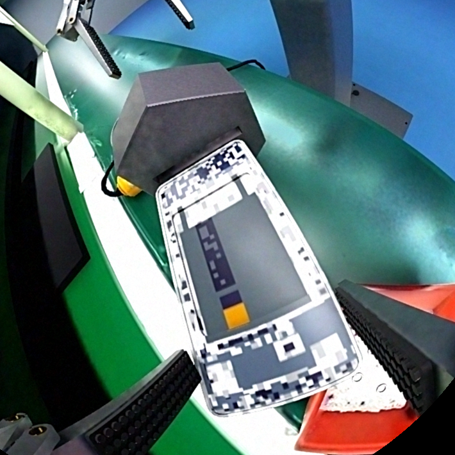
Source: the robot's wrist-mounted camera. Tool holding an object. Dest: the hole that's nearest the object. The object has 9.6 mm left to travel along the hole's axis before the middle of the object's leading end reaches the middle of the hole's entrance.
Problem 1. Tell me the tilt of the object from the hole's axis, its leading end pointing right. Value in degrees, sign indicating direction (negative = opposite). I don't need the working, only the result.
0
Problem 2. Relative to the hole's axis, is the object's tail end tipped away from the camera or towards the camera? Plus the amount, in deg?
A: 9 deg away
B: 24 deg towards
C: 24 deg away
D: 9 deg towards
D
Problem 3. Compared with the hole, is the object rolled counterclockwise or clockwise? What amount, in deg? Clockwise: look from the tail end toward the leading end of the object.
Clockwise, 1 deg
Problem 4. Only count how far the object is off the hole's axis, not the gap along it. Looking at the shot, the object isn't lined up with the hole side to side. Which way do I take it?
Right
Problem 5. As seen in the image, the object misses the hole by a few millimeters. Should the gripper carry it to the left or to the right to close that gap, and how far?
To the right, 2.2 mm
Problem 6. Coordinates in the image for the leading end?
[197, 165]
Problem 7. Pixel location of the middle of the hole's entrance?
[196, 156]
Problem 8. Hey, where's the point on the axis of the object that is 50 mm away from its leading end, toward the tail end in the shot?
[217, 217]
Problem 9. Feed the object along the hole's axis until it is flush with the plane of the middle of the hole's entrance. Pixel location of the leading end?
[193, 156]
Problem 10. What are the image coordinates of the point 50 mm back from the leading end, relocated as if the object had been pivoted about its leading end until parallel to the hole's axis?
[220, 222]
